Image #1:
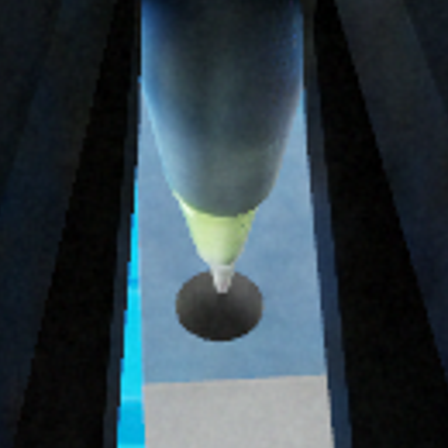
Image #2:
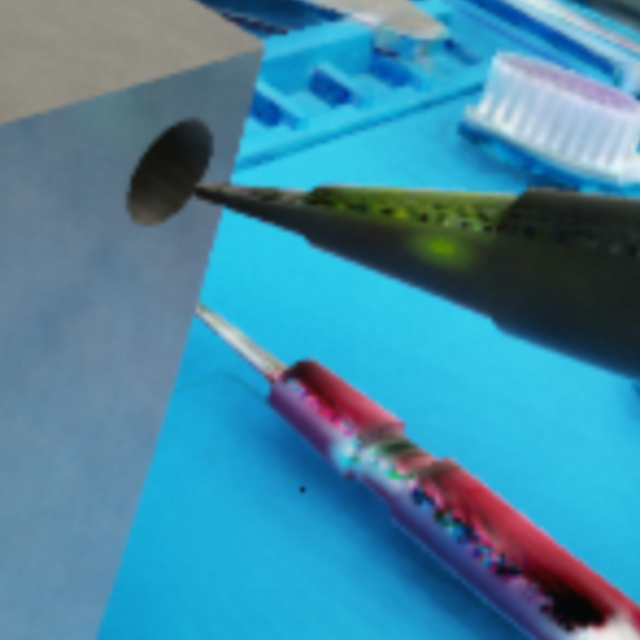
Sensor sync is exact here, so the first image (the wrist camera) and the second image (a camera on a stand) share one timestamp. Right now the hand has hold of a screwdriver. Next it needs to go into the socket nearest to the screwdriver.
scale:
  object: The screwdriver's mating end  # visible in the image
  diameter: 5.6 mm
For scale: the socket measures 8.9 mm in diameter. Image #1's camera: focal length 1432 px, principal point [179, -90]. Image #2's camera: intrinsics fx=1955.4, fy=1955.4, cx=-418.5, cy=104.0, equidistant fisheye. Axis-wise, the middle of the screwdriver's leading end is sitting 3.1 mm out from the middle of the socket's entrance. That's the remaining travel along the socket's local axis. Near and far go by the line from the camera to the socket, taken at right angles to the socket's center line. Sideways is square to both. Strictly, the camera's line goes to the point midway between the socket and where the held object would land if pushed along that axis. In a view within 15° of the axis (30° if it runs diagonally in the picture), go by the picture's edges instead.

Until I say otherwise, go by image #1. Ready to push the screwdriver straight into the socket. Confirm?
Not yet. Tilt the screwdriver's tail end 20° to the far side, pivoting on its leading end. Then slide it straight in.
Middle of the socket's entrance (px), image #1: [219, 304]
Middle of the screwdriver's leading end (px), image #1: [222, 287]
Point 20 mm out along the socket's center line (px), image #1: [217, 158]
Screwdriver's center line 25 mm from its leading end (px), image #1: [221, 176]
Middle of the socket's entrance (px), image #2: [170, 173]
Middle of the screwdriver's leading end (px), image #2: [198, 189]
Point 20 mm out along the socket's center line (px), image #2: [372, 315]
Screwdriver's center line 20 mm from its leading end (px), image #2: [424, 241]
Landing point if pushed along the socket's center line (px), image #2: [169, 169]
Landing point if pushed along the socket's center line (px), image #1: [222, 308]
